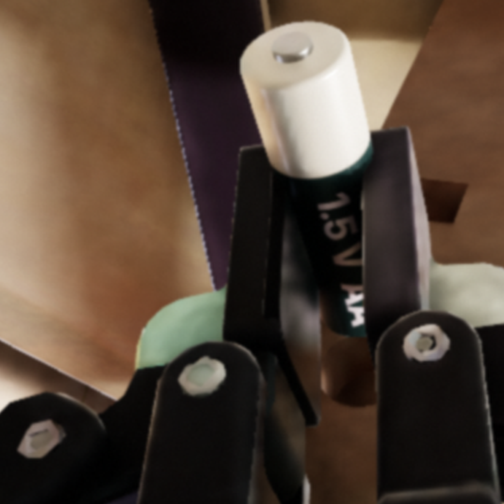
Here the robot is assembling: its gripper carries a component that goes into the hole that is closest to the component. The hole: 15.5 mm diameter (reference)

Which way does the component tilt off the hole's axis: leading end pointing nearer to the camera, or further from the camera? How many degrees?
2° nearer

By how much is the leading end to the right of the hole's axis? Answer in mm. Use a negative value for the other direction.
+2.9

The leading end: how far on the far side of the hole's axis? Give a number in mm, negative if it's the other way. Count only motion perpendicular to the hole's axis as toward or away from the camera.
+2.2

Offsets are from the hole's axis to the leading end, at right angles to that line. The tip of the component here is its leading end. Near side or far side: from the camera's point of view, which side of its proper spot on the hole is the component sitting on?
Far side
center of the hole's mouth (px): (363,368)
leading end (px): (363,308)
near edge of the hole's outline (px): (374,404)
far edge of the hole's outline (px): (353,334)
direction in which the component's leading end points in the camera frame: [0.15, 0.67, 0.73]
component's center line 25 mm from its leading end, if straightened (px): (331,197)
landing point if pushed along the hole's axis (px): (377,353)
